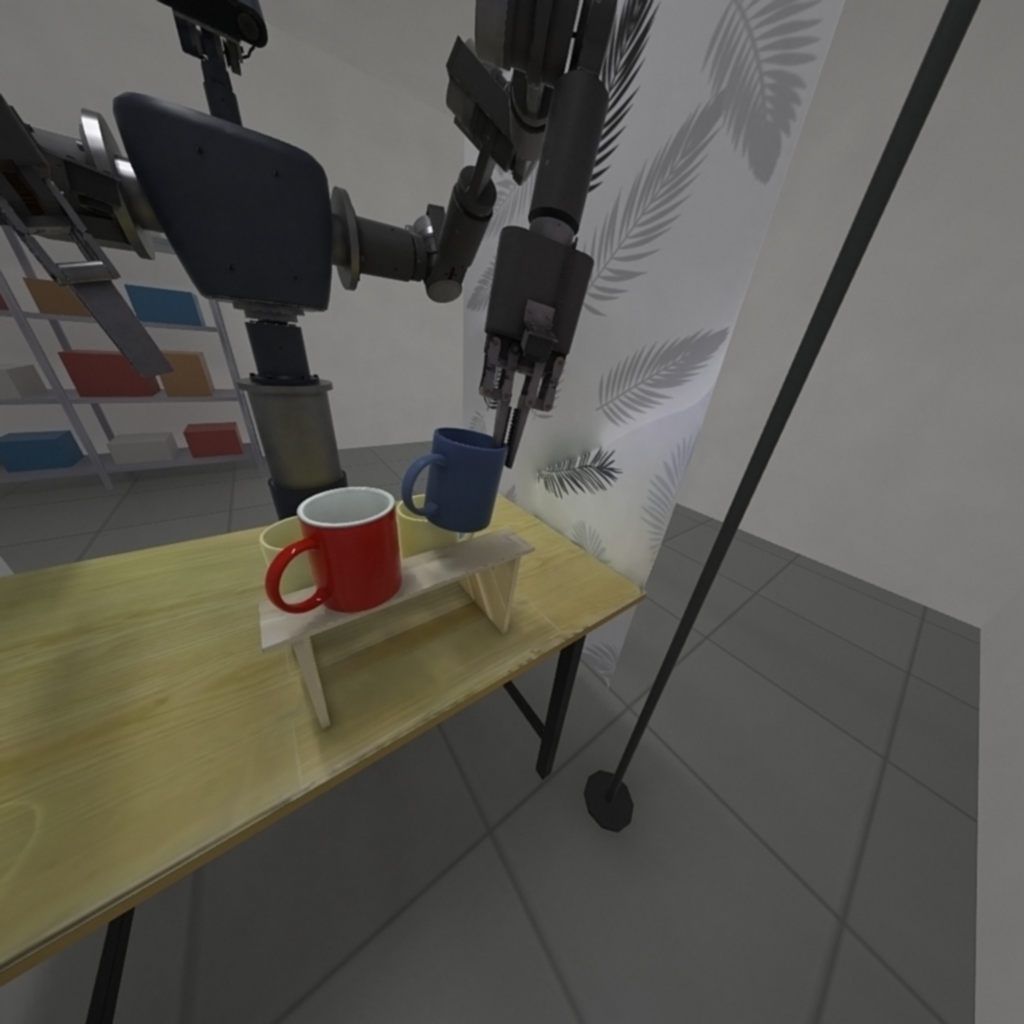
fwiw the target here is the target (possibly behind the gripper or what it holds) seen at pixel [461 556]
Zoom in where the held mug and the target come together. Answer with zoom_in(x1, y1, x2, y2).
zoom_in(350, 340, 670, 660)
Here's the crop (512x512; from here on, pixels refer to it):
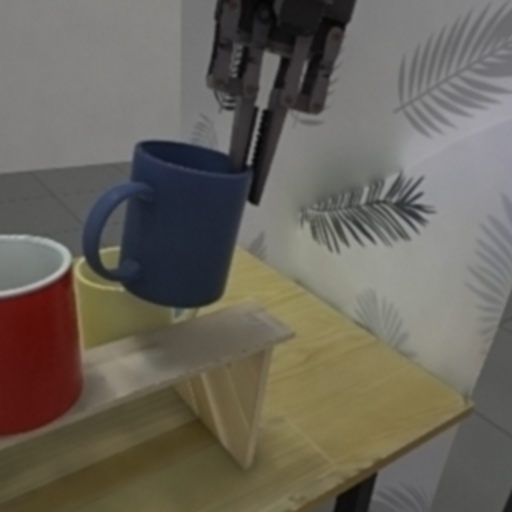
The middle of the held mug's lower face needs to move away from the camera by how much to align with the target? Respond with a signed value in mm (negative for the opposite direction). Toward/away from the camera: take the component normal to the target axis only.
-9.0
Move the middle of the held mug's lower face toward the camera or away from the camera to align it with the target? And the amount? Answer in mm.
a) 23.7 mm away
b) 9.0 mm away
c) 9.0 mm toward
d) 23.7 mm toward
c
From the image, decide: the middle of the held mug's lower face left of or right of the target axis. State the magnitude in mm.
5.2 mm left
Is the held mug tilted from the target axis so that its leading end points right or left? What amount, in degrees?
9.4° left
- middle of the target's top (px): (178, 346)
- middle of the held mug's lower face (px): (171, 283)
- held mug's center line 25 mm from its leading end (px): (177, 252)
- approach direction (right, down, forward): [-0.08, 0.89, 0.45]
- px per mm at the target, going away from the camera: 0.8
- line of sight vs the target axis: 54.7°
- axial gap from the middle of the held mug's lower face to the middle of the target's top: 50.8 mm
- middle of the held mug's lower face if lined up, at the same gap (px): (178, 289)
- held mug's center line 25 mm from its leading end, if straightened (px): (171, 252)
